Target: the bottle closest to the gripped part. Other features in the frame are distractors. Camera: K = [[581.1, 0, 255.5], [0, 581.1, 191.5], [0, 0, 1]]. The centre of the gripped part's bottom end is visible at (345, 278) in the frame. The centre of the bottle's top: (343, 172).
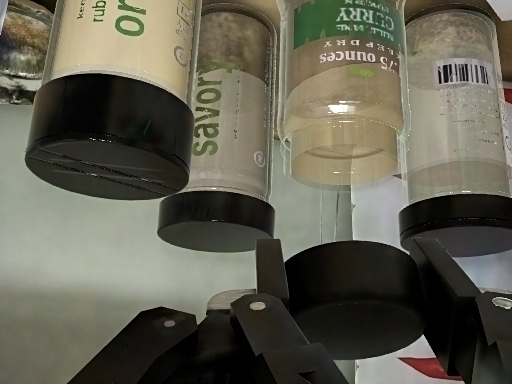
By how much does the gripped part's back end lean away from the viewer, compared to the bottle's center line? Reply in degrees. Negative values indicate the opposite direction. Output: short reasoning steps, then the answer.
If it were straight, the gripped part would be seen about 78° from end-on
It's seen about 61° from end-on
Its back end leans 78 - 61 = 17° toward the viewer, so its leading end points away from the viewer
So: -17
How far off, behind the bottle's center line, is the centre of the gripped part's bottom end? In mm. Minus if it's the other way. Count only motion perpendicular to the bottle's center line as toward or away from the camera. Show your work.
Leading end at (345, 278), bottle at (343, 172)
Gap along the axis ≈ 33.1 mm
Pushed straight on, it lands at (343, 172)
Its miss has a component of 0.2 px toward the viewer
Scale that way ≈ 1.24 px/mm
Offset = 0.2 / 1.24 = 0.2 mm
So: -0.2
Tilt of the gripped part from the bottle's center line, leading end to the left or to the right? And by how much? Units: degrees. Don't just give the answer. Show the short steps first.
Leading end at (345, 278)
10 mm back along its center line: (349, 310)
If it were straight, that would be at (346, 313)
The difference has a component of 3.0 px to the right
At about 3.62 px/mm, that's 3.0 / 3.62 = 0.8 mm
Its back end leans asin(0.8 / 10) = 5° that way, so its leading end points to the left
So: 5° left
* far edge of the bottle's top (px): (344, 193)
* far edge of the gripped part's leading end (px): (347, 310)
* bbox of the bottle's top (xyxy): [283, 146, 406, 193]
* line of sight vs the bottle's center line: 68°
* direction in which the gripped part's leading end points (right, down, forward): [0.00, -0.79, 0.62]
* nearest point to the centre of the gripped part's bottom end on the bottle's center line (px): (345, 278)
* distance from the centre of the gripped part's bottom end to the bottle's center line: 0.2 mm
